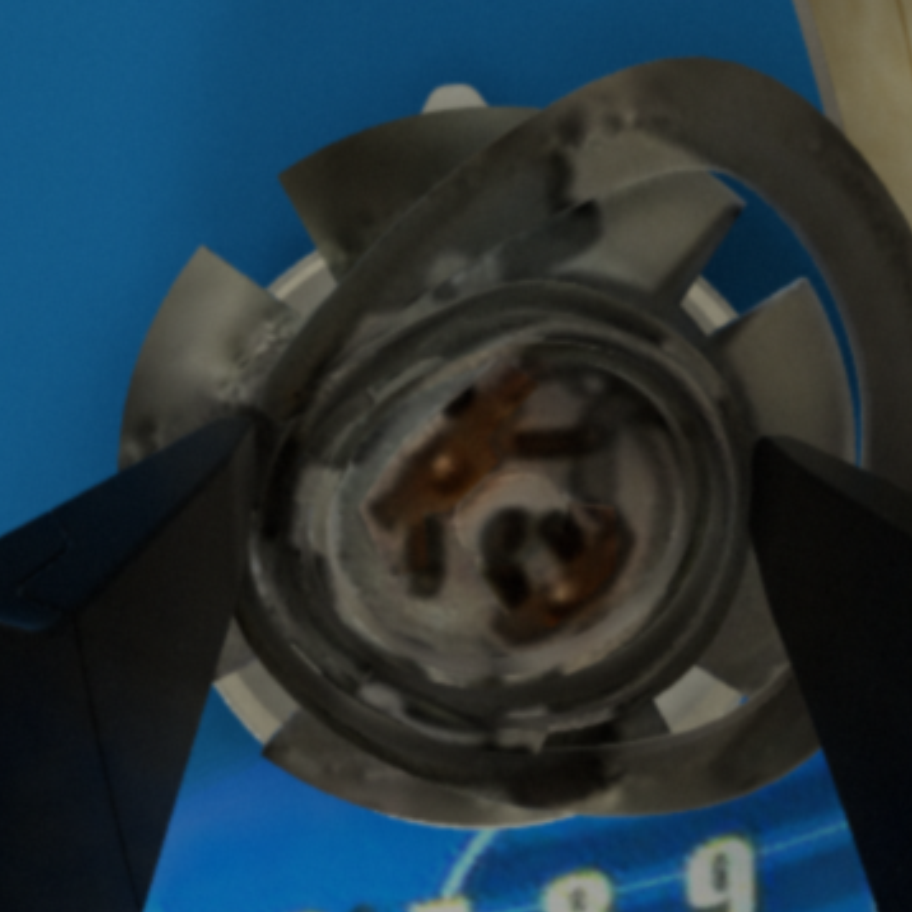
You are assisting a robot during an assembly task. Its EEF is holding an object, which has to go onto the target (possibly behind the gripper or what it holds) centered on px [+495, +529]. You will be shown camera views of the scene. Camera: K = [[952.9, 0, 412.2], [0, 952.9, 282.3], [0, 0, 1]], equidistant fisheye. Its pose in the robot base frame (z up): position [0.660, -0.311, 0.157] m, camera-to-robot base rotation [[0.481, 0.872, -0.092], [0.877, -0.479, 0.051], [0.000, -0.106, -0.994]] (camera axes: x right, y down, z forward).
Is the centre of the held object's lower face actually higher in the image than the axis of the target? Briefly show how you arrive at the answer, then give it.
Leading end at (498, 494), target at (495, 529)
Gap along the axis ≈ 27.8 mm
Pushed straight on, it lands at (482, 474)
Its miss has a component of 55.4 px toward the top of the picture
Scale that way ≈ 6.17 px/mm
Offset = 55.4 / 6.17 = 9.0 mm
=> yes

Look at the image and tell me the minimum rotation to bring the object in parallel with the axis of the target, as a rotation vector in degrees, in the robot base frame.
[-3, -7, 0]

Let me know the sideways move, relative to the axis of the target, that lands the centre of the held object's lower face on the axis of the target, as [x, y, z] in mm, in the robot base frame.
[8.8, -2.5, 0.0]

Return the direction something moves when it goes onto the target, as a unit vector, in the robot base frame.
[0.00, 0.00, -1.00]

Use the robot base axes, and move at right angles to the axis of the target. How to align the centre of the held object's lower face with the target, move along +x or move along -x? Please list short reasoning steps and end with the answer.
Move right ≈ 2.0 mm, along [0.48, 0.88, 0.00]
Move toward the bottom of the picture ≈ 9.0 mm, along [0.88, -0.48, 0.00]
x: 2.0 × 0.48 + 9.0 × 0.88 = 8.9 mm
=> +x

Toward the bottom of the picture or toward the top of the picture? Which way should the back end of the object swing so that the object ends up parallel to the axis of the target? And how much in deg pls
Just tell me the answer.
up, 7 degrees

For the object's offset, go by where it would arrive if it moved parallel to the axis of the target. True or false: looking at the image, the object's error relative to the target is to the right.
False

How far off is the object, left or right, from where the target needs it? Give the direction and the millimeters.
2.0 mm left

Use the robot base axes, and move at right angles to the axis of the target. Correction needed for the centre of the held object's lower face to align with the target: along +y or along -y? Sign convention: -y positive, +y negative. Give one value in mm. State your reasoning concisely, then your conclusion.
Move right ≈ 2.0 mm, along [0.48, 0.88, 0.00]
Move toward the bottom of the picture ≈ 9.0 mm, along [0.88, -0.48, 0.00]
y: 2.0 × 0.88 + 9.0 × -0.48 = -2.6 mm
=> +2.6
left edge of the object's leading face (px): (122, 489)
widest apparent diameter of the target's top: 646 px
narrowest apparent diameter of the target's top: 626 px
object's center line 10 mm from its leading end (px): (506, 514)
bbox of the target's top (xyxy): [166, 197, 807, 829]
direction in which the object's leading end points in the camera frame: [-0.01, -0.02, 1.00]
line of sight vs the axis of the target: 10 degrees
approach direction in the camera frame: [0.00, 0.11, 0.99]
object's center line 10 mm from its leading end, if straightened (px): (506, 504)
